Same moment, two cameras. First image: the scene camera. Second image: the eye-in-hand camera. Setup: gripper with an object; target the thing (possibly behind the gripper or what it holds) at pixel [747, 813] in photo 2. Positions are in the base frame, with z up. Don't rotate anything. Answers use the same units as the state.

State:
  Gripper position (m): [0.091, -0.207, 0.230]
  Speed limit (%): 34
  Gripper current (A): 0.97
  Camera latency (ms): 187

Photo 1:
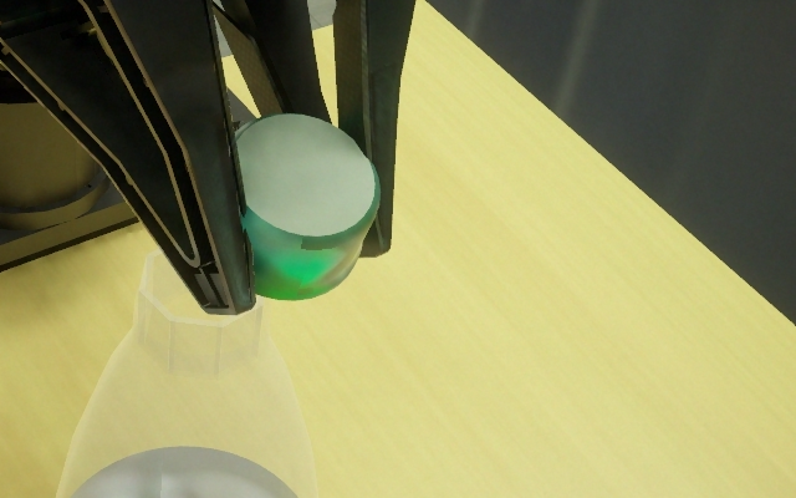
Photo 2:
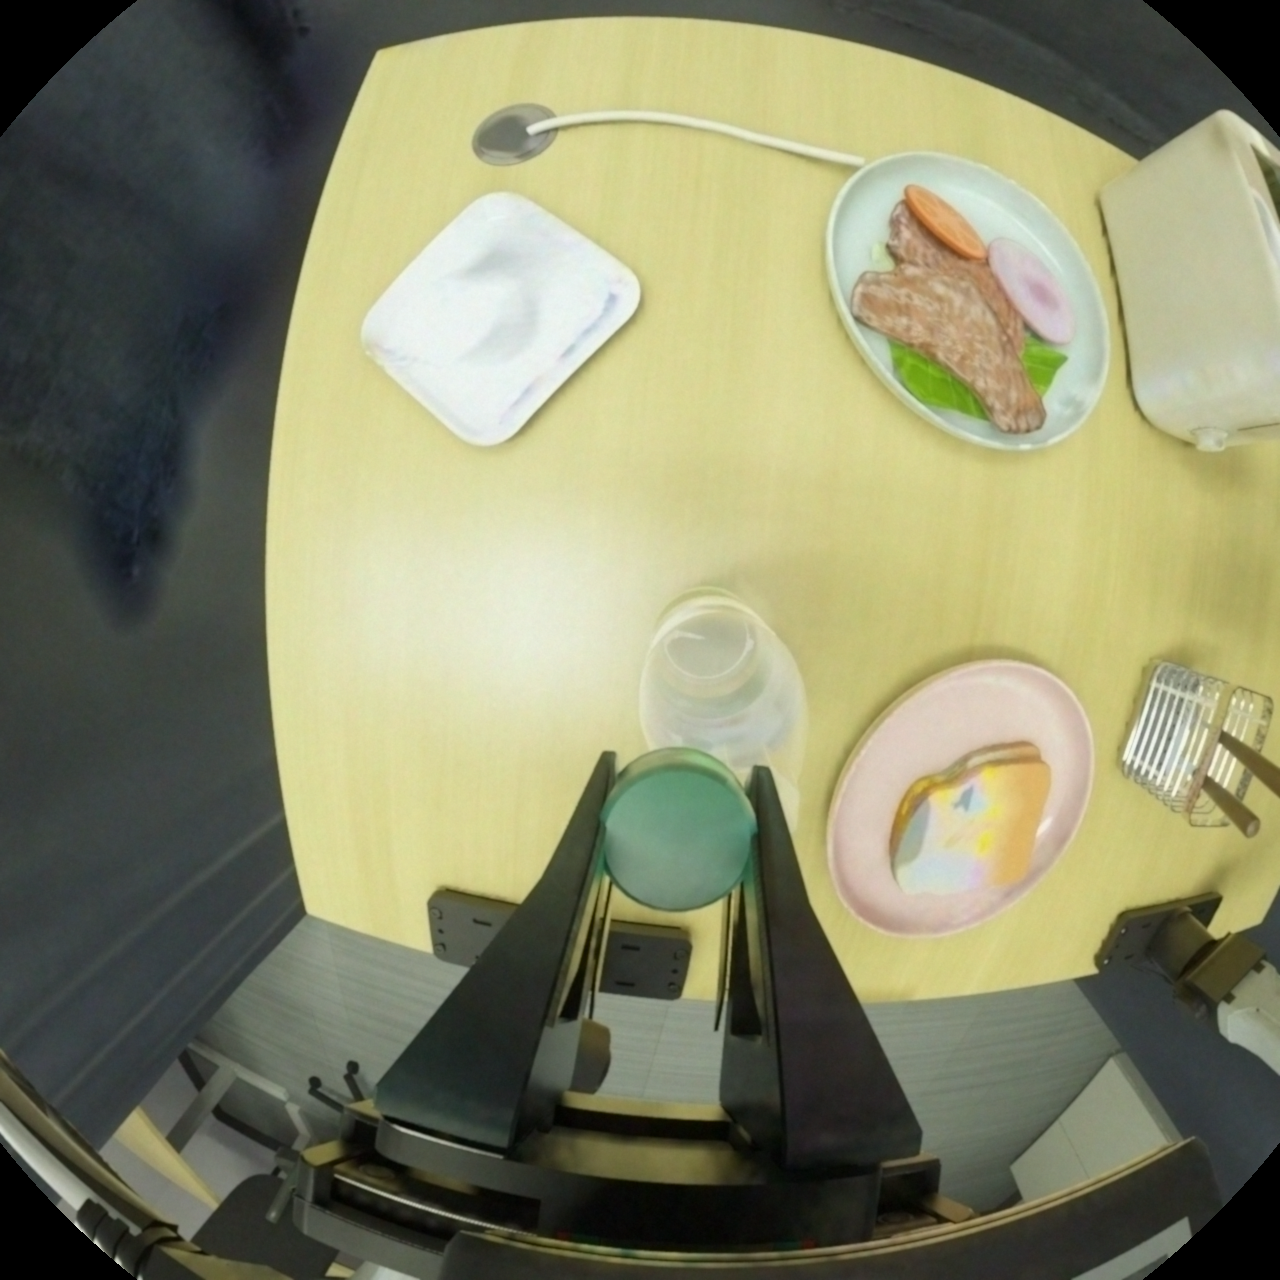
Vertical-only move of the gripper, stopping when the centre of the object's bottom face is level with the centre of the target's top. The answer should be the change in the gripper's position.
[0.000, 0.000, -0.006]
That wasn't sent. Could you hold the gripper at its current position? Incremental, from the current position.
[0.000, 0.000, 0.000]
